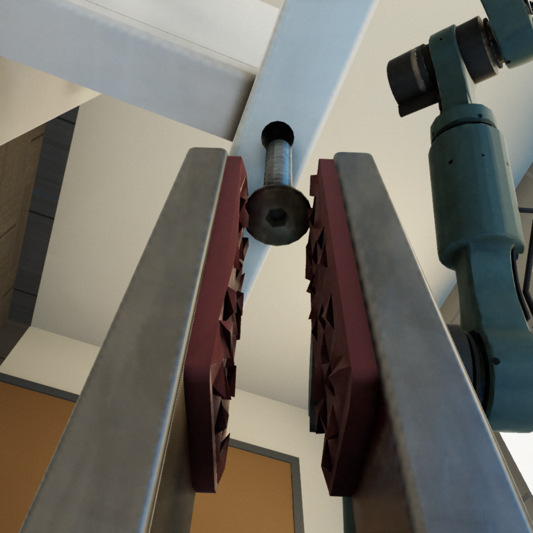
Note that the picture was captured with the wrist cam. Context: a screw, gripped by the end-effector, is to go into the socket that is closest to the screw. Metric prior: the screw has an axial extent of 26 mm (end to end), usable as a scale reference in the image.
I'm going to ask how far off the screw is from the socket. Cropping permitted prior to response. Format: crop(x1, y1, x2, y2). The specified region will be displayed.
crop(220, 80, 350, 210)
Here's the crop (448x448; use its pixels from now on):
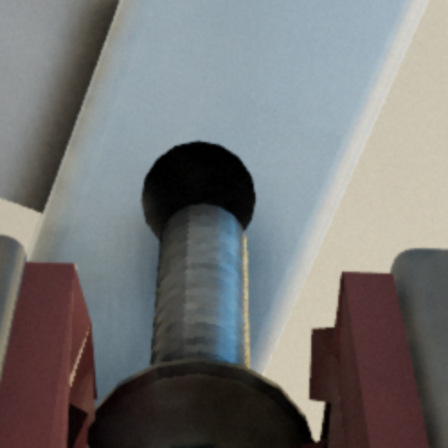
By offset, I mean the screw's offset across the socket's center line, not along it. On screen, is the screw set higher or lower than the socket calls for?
lower
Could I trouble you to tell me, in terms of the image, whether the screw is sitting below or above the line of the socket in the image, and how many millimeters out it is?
Below, 1.5 mm
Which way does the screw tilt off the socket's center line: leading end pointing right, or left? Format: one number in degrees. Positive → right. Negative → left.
1
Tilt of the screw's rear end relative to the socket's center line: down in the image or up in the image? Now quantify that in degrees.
Down, 6 degrees
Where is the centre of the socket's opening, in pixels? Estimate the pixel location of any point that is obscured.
[198, 199]
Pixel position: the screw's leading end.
[203, 241]
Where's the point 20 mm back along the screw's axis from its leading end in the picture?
[198, 412]
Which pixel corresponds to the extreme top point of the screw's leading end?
[203, 199]
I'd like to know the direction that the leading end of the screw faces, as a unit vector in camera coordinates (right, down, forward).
[0.03, -0.58, 0.82]
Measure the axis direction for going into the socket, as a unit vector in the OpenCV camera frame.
[0.01, -0.48, 0.88]
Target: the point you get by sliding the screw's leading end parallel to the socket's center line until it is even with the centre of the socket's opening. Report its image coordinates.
[202, 226]
